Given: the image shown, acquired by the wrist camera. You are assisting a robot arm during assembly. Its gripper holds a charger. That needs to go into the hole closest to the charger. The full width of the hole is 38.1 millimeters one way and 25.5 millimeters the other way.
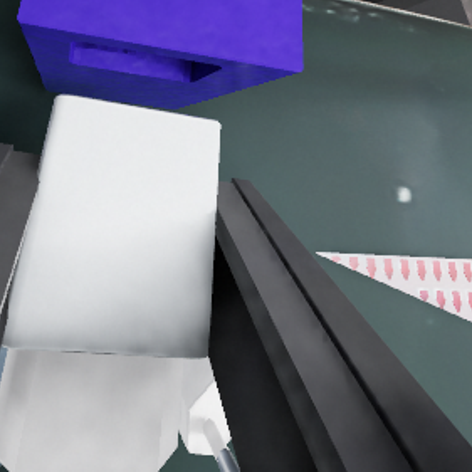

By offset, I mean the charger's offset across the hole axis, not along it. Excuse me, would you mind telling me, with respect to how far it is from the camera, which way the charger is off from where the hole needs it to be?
Too near the camera
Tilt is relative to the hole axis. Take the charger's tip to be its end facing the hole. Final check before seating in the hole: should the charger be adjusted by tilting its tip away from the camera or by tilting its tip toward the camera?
It should be adjusted by tilting its tip 5° toward the camera.
